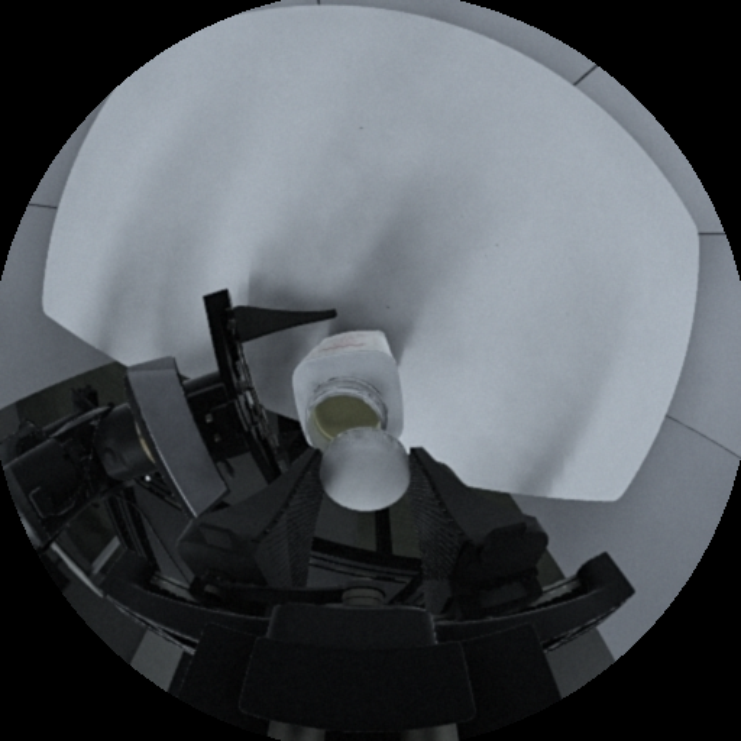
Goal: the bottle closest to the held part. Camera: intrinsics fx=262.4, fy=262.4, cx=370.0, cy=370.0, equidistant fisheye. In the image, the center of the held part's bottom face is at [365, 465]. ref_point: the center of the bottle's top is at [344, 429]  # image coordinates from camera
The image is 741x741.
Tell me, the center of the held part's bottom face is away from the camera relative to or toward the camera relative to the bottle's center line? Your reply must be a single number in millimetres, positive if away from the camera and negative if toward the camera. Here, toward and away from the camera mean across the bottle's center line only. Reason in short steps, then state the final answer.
Leading end at [365, 465], bottle at [344, 429]
Gap along the axis ≈ 2.6 mm
Pushed straight on, it lands at [365, 461]
Its miss has a component of 30.0 px away from the camera
Scale that way ≈ 1.86 px/mm
Offset = 30.0 / 1.86 = 16.1 mm
Answer: +16.1
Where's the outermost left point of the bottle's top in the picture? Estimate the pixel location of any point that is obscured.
[304, 425]
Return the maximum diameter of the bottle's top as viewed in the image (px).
80 px
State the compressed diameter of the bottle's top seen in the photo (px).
70 px
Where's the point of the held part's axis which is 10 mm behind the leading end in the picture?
[365, 478]
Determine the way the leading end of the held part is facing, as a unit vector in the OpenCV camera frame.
[-0.01, -0.23, 0.97]
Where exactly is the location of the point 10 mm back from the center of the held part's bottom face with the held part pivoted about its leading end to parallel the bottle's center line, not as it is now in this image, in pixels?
[365, 478]
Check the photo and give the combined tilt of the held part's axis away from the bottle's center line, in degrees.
1°
